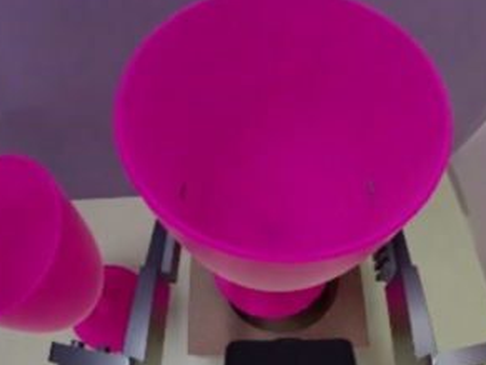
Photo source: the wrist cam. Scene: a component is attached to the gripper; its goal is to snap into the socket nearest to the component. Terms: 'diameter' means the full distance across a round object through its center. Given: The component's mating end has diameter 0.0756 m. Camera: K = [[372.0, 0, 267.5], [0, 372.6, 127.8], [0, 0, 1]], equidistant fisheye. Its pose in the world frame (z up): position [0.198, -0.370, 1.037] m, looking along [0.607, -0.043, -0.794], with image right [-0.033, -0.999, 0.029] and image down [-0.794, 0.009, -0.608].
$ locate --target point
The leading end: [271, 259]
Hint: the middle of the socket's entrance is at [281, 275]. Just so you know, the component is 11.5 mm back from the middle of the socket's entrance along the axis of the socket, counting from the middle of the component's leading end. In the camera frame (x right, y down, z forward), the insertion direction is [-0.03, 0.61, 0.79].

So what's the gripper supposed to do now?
Tilt the component's back end 4 deg farther from the camera, pivoting on its leading end. Move the component 8.0 mm right and 6.6 mm closer to the camera. Then push it straight in.
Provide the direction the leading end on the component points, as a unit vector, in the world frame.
[0.07, -0.02, -1.00]
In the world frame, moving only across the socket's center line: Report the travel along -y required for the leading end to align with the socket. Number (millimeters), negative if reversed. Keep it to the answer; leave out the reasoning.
6.5
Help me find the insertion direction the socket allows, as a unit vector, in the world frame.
[0.00, 0.00, -1.00]
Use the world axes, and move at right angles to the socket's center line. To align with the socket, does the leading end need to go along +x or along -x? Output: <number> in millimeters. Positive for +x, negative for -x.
-8.2
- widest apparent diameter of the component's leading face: 119 px
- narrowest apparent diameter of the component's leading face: 113 px
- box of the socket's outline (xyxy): [222, 222, 339, 333]
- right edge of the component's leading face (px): [330, 268]
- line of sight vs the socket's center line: 15 deg
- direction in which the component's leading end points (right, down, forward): [-0.01, 0.55, 0.84]
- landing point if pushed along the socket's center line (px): [270, 264]
